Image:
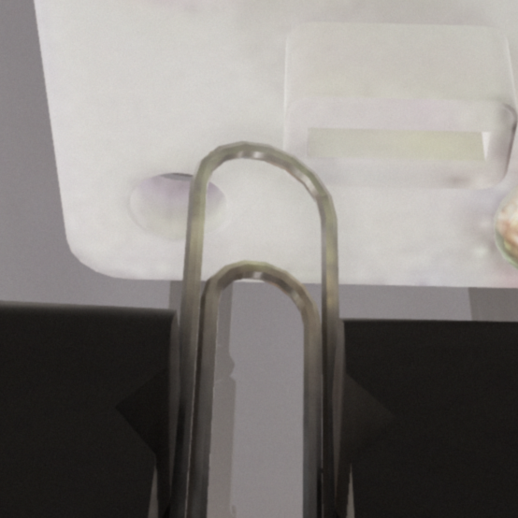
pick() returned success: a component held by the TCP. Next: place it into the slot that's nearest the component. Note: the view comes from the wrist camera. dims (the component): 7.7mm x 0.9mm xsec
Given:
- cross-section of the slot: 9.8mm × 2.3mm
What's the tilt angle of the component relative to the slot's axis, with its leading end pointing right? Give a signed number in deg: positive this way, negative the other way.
0
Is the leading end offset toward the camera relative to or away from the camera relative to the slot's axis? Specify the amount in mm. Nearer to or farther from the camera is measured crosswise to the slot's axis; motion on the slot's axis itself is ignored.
Toward, 4.0 mm
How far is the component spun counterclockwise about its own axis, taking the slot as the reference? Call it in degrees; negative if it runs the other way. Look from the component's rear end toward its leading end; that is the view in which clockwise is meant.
-21
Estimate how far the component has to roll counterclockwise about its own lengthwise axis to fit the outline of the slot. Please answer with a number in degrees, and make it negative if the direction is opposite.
21
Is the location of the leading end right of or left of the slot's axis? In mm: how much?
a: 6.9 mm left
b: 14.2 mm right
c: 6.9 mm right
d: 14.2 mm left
a
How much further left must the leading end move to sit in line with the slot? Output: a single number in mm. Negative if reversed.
-6.9
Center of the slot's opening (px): (398, 146)
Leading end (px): (266, 146)
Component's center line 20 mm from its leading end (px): (256, 499)
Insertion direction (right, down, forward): [0.01, -0.74, 0.67]
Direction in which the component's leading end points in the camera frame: [0.01, -0.74, 0.67]
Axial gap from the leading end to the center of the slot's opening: 3.7 mm
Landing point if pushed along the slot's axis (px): (268, 95)
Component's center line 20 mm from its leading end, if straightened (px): (257, 497)
